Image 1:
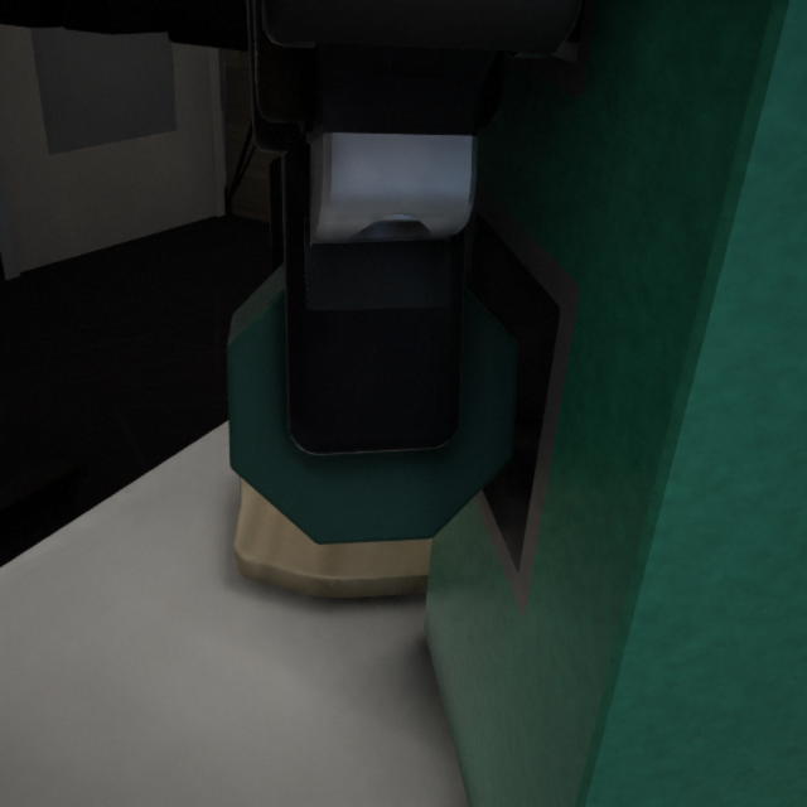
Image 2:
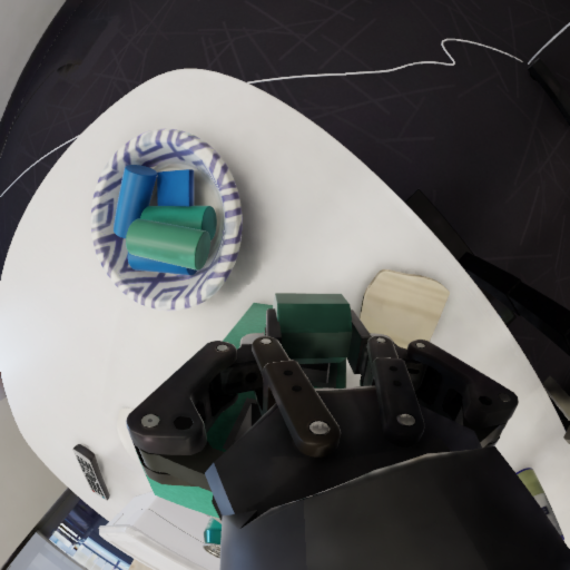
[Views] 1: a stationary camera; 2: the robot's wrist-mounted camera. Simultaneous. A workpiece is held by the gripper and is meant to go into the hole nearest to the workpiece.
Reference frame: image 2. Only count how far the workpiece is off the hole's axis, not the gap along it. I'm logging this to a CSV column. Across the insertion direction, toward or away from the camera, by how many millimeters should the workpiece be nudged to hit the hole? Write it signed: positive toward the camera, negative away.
2.0
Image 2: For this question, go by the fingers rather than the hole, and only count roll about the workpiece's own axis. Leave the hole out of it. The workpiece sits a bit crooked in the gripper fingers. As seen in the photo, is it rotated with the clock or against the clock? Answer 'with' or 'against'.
against
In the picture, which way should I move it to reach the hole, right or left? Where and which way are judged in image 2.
left
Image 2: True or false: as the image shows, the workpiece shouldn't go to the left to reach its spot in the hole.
False
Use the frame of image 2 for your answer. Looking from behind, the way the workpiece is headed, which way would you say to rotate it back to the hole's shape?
Clockwise.
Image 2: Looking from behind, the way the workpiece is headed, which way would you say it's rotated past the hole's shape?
Counterclockwise.
